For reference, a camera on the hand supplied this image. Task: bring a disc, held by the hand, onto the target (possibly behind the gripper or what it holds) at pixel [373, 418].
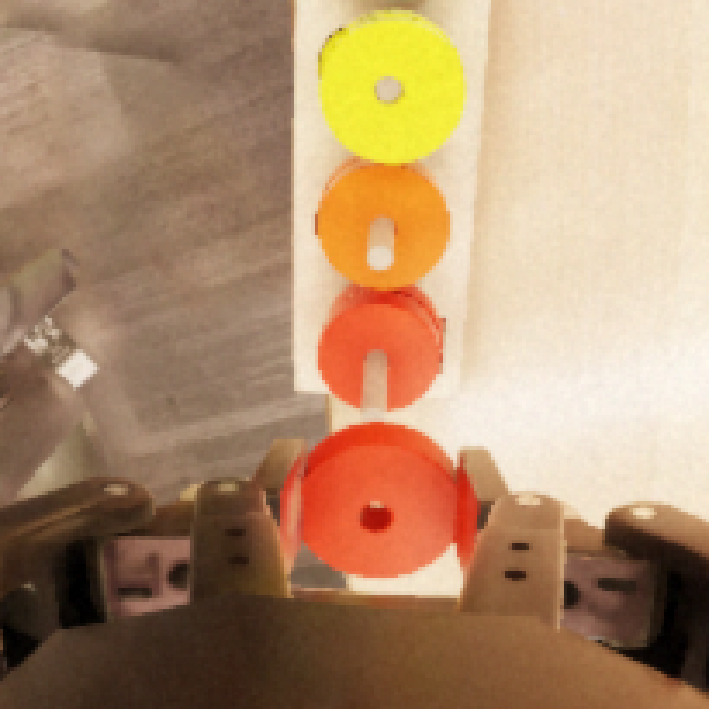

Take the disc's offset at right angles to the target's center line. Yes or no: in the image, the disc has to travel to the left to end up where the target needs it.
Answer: Yes
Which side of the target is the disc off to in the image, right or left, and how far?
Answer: Right, 2.2 mm
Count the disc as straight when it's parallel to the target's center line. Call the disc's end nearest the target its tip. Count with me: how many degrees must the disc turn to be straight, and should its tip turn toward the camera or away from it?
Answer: 4 degrees, toward the camera.
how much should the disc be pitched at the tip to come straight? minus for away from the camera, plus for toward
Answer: +4°
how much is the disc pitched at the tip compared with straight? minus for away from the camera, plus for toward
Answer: -4°
